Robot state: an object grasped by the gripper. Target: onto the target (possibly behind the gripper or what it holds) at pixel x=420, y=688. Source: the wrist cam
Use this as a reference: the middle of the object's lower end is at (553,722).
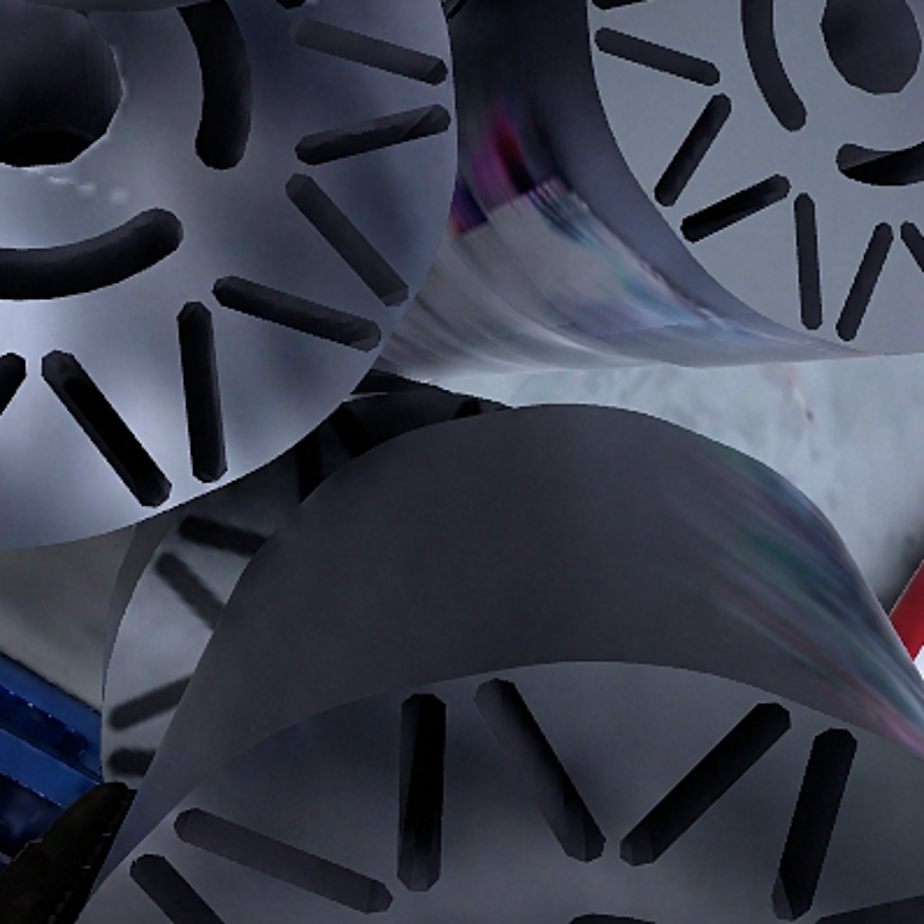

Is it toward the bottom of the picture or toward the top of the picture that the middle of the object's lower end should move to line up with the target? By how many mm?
1 mm down
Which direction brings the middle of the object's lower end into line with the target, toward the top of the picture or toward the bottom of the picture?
down
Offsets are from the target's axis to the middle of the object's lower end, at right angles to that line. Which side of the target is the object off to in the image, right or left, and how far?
Right, 8 mm
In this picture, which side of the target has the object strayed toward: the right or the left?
It has strayed toward the right.
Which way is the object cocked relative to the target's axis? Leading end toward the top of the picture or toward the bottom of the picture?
up
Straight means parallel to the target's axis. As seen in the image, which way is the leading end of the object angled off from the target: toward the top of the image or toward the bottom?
top
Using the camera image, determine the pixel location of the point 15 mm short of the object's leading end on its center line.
(557,832)
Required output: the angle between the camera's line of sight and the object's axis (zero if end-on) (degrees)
39.1
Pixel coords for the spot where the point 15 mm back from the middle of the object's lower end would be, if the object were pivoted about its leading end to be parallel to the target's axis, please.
(614,766)
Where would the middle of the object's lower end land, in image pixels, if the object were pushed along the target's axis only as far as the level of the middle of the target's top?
(483,673)
